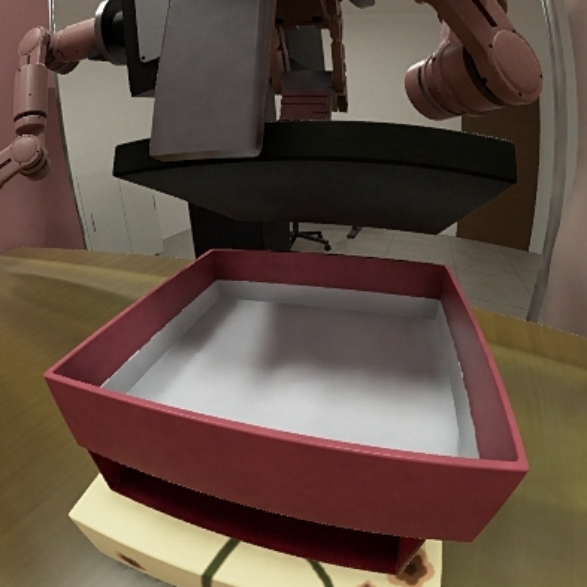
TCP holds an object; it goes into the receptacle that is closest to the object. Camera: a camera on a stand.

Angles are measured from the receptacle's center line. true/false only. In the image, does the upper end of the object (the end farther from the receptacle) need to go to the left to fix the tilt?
true
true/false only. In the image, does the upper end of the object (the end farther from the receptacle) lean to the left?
false
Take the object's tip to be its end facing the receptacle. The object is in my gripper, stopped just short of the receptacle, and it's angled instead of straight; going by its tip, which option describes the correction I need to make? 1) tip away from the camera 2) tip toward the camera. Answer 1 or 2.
1
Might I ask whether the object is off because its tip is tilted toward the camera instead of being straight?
Yes
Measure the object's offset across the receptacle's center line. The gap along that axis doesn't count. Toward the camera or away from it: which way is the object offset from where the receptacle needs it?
Away
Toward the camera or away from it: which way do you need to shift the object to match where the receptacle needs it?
Toward
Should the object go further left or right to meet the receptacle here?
left
